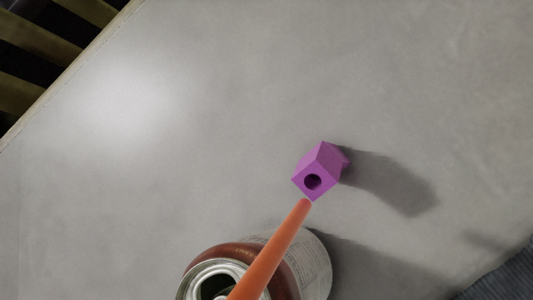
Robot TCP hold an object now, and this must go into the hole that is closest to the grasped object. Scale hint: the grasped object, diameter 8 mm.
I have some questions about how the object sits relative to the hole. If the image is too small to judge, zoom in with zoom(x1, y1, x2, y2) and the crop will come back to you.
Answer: zoom(260, 160, 360, 260)
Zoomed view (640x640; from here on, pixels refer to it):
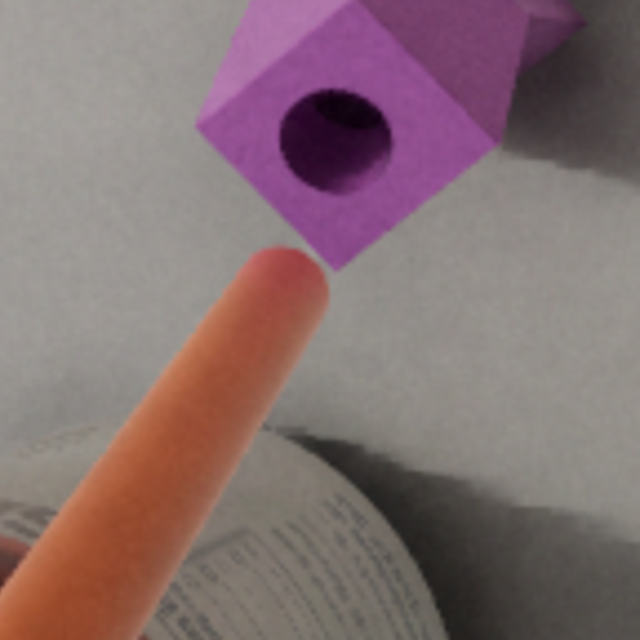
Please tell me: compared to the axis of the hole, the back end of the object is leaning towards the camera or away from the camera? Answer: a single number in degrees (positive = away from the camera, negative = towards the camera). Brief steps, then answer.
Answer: If it were straight, the object would be seen about 28° from end-on
It's seen about 15° from end-on
Its back end leans 28 - 15 = 13° towards the camera, so its leading end points away from the camera
Final answer: -13
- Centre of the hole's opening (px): (336,142)
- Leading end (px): (282,292)
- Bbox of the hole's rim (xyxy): [279, 89, 393, 194]
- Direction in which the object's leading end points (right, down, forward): [0.22, -0.11, 0.97]
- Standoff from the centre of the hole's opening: 31.2 mm
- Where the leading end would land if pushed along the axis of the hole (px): (334,139)
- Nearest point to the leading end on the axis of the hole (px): (284,295)
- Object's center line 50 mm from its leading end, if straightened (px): (171,619)
